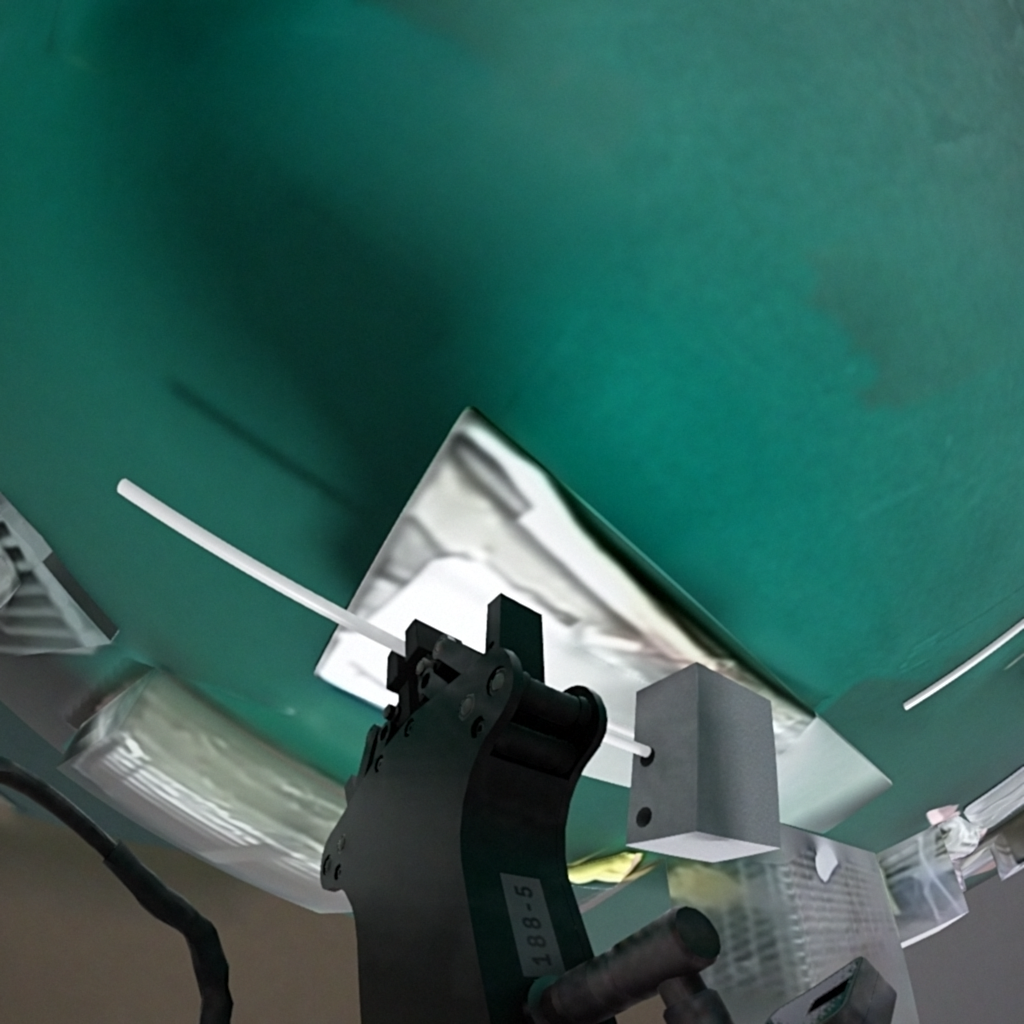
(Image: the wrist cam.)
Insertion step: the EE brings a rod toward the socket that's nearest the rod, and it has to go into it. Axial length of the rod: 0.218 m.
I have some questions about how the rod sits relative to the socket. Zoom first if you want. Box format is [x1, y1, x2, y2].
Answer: [600, 690, 700, 790]
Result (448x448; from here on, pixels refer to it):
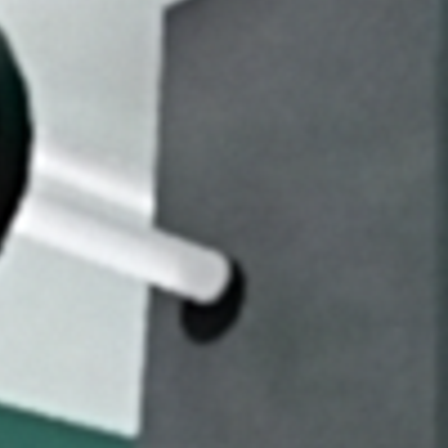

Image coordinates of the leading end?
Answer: (212, 277)

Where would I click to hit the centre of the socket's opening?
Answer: (212, 301)

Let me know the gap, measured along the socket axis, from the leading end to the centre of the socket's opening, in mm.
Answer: 3.2

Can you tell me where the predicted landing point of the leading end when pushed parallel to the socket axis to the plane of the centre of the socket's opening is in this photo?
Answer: (236, 286)

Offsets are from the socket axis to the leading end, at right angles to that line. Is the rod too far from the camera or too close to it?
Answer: Too close to the camera, by 2.4 mm.

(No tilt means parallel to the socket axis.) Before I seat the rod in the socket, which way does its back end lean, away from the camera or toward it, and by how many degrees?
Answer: Toward the camera, by 5 degrees.

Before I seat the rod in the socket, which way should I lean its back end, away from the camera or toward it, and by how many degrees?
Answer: Away from the camera, by 5 degrees.

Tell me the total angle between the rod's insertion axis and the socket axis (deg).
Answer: 5
